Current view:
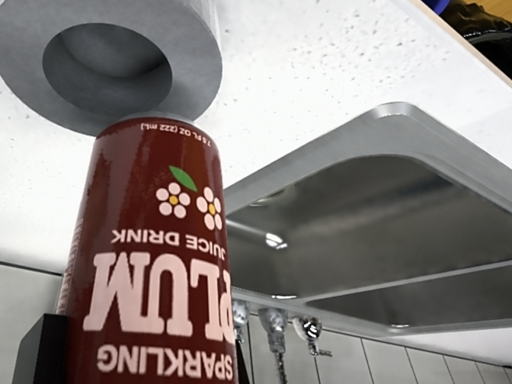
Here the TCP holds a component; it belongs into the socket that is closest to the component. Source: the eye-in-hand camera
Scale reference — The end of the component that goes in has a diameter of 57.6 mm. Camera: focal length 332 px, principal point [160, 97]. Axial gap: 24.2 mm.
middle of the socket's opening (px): [108, 76]
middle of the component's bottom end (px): [157, 140]
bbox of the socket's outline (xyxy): [42, 23, 172, 116]
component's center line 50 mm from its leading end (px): [148, 255]
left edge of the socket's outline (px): [42, 66]
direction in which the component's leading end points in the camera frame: [0.05, -0.76, 0.64]
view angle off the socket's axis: 46°
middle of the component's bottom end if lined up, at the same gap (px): [98, 115]
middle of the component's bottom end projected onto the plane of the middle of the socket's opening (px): [160, 101]

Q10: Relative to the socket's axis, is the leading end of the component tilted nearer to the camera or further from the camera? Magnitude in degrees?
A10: nearer, 2°

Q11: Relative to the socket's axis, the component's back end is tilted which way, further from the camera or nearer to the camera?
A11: further

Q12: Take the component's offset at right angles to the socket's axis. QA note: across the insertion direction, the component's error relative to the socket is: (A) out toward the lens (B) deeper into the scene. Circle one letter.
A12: B

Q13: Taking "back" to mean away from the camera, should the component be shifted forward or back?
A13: forward

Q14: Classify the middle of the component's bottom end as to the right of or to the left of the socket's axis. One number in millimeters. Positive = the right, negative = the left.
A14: 27.3

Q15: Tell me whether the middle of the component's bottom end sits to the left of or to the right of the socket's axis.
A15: right
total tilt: 2°
